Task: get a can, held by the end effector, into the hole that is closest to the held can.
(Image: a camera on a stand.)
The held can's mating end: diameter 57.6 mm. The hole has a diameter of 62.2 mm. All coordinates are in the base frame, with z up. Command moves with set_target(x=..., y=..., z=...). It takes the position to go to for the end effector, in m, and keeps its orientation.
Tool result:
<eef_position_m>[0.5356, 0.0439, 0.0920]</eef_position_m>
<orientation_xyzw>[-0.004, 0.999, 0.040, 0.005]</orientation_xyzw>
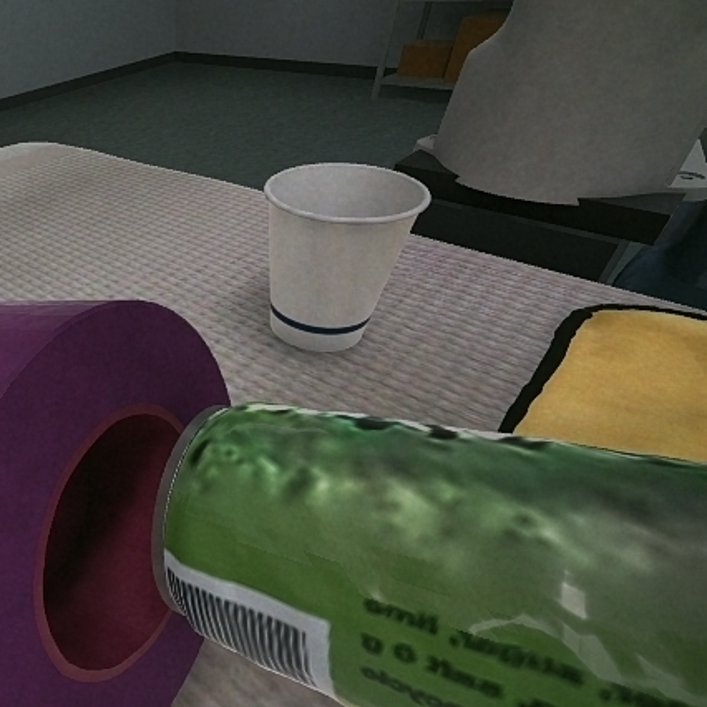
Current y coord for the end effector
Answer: 0.0439
